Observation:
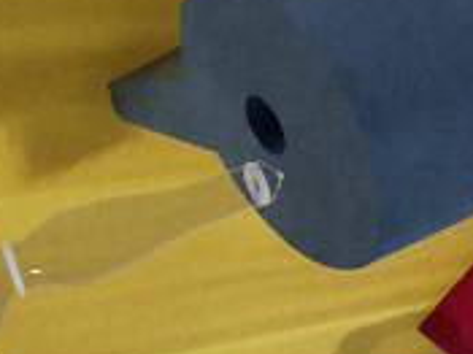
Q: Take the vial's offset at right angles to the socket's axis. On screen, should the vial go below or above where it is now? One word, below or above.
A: above
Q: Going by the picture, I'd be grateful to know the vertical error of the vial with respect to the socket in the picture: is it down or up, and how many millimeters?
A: Down, 6 mm
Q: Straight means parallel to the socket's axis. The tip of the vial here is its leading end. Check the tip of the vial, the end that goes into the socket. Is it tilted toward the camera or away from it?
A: Toward the camera
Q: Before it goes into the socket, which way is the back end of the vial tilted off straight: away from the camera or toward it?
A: The back end is tilted 3° away from the camera.
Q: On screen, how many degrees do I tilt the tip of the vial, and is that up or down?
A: 7°, up
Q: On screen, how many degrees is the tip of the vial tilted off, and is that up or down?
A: 7°, down
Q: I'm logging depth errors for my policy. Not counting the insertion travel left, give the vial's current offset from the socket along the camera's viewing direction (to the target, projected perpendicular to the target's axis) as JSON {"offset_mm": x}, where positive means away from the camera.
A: {"offset_mm": -7}
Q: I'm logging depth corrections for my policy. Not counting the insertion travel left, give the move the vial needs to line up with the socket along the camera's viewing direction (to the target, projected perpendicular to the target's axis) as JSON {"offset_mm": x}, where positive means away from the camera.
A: {"offset_mm": 7}
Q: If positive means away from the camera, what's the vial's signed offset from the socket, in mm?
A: -7 mm
